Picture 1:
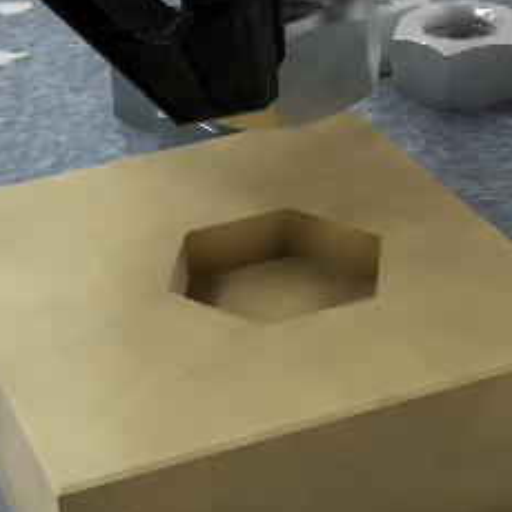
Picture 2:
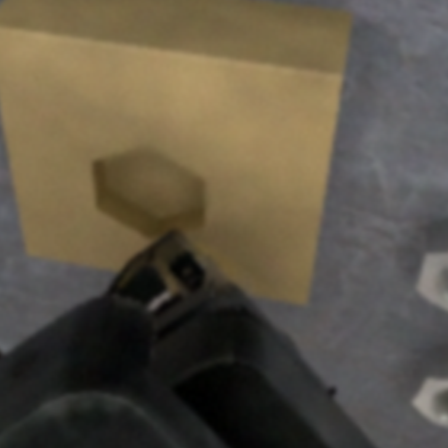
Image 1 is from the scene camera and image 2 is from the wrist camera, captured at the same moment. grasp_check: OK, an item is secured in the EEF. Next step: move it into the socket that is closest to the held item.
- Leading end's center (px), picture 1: (290, 89)
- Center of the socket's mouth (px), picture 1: (276, 263)
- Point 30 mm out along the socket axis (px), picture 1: (267, 45)
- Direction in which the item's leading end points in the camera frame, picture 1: [0.22, 0.79, 0.57]
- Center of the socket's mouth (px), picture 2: (149, 194)
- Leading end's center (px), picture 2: (198, 286)
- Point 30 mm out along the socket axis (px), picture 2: (110, 292)
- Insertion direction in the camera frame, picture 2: [0.20, -0.64, 0.74]
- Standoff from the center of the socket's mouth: 16.3 mm
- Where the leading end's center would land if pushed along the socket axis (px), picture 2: (213, 234)
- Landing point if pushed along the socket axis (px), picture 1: (293, 197)
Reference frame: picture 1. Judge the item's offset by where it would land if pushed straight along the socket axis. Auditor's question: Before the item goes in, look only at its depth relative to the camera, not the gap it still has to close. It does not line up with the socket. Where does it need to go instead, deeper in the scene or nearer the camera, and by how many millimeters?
Nearer the camera, 18.1 mm
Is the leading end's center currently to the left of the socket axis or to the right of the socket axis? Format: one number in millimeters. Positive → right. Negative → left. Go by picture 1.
+2.6
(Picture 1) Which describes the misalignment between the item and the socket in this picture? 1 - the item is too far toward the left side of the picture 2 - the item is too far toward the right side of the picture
2
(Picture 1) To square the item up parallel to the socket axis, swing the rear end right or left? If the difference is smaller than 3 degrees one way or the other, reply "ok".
Right
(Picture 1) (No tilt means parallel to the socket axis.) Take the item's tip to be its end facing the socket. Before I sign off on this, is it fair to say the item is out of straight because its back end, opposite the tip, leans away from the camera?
No
